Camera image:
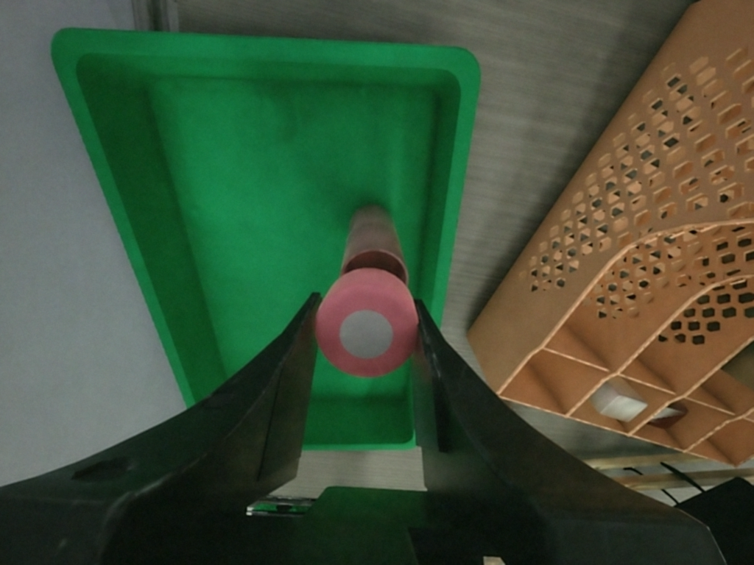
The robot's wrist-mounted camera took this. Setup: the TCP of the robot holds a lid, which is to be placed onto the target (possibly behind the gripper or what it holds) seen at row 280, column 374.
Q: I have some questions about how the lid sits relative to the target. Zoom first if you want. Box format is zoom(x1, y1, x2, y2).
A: zoom(290, 220, 490, 420)
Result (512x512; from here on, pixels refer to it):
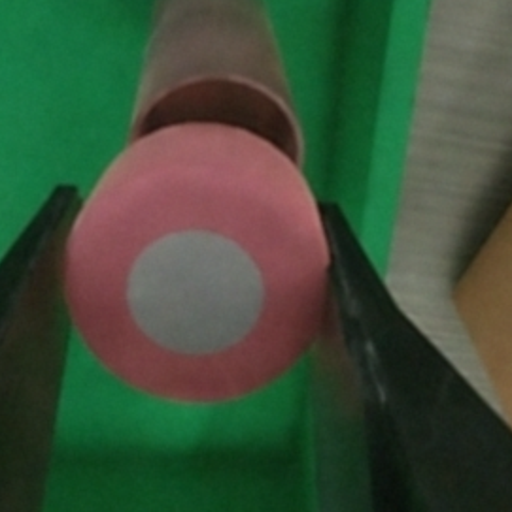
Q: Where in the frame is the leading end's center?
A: (203, 235)
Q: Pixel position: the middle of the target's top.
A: (215, 155)
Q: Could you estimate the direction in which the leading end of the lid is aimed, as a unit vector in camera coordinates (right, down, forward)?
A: [0.02, -0.28, 0.96]
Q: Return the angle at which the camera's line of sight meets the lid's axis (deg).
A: 22.2
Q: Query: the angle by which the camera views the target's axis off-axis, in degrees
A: 27.2
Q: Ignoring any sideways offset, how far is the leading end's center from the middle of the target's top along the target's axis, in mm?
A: 34.6 mm
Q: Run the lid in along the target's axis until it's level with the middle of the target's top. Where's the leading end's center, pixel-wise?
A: (202, 153)
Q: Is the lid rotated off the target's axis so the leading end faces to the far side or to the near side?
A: far side
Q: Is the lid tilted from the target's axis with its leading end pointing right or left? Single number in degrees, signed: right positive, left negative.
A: 2.9
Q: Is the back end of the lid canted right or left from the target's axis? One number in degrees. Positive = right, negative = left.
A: -2.9
